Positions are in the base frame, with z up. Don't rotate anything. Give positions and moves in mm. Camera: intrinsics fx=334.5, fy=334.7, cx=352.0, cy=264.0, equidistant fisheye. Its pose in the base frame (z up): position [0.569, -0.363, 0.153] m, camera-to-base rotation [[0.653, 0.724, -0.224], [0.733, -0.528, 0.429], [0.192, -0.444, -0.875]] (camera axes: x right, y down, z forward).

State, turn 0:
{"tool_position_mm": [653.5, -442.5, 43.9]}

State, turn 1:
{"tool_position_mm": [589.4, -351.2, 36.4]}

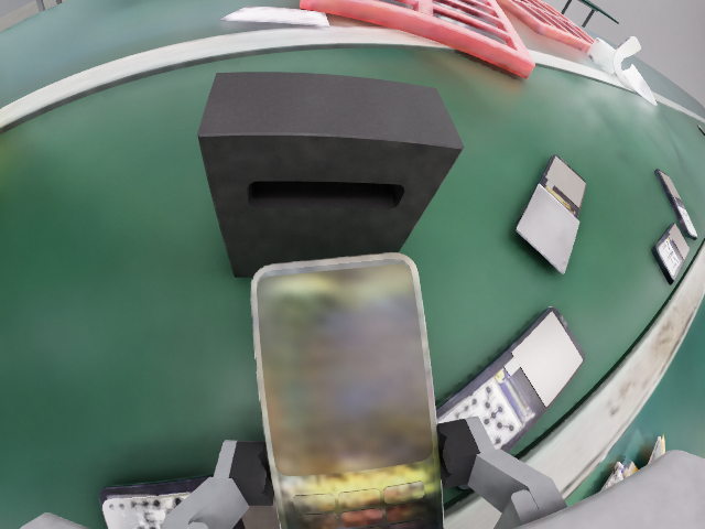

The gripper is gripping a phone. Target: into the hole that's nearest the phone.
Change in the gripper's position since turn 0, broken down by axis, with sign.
[-64.1, 91.3, -7.5]
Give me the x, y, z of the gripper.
[589.4, -351.2, 36.4]
